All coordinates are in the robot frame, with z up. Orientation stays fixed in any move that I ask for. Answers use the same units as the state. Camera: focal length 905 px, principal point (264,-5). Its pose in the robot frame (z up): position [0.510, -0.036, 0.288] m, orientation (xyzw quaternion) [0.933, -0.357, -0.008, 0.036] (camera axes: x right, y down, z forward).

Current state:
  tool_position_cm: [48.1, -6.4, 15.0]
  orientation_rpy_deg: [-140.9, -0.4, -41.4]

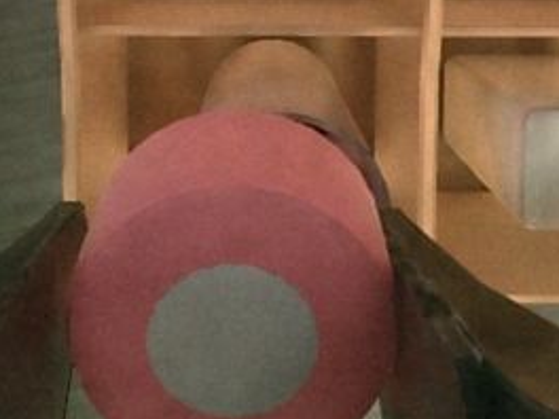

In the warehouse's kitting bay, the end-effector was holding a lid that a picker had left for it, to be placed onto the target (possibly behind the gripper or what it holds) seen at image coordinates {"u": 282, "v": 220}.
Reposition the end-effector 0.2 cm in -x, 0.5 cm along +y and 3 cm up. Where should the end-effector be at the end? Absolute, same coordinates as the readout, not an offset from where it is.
[47.9, -5.9, 18.0]

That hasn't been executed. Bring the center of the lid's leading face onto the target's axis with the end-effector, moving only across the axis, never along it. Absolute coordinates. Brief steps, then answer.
Now at [48.1, -6.4, 15.0]
Move by [0.2, -1.0, 0.0]
x: 48.1 + 0.2 = 48.3
y: -6.4 - 1.0 = -7.4
z: 15.0 + 0.0 = 15.0
Final answer: [48.3, -7.4, 15.0]
